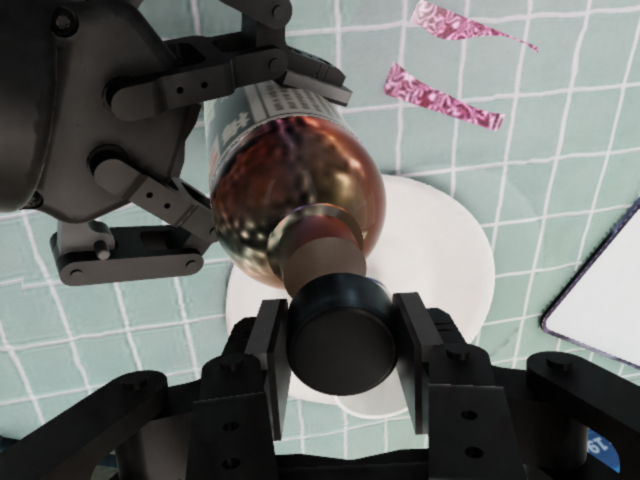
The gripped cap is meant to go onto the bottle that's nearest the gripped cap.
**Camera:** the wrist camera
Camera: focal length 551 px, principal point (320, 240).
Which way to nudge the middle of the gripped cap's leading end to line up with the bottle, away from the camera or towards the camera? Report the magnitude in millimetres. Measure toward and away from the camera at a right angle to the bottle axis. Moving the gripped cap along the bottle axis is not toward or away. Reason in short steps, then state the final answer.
Leading end at (340, 318), bottle at (325, 274)
Gap along the axis ≈ 10.1 mm
Pushed straight on, it lands at (332, 298)
Its miss has a component of 25.0 px away from the camera
Scale that way ≈ 2.69 px/mm
Offset = 25.0 / 2.69 = 9.3 mm
Answer: Towards, 9.3 mm
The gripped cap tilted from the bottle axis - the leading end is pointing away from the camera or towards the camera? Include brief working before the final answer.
Leading end at (340, 318)
10 mm back along its center line: (342, 339)
If it were straight, that would be at (349, 341)
The difference has a component of 3.6 px towards the camera
At about 2.76 px/mm, that's 3.6 / 2.76 = 1.3 mm
Its back end leans asin(1.3 / 10) = 7° that way, so its leading end points away from the camera
Answer: Away
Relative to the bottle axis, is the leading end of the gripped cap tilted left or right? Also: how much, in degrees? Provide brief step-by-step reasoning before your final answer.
Leading end at (340, 318)
10 mm back along its center line: (342, 339)
If it were straight, that would be at (349, 341)
The difference has a component of 5.8 px left
At about 3.69 px/mm, that's 5.8 / 3.69 = 1.6 mm
Its back end leans asin(1.6 / 10) = 9° that way, so its leading end points right
Answer: Right, 9 deg
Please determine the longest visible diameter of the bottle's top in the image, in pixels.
85 px
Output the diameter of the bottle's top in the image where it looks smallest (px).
69 px
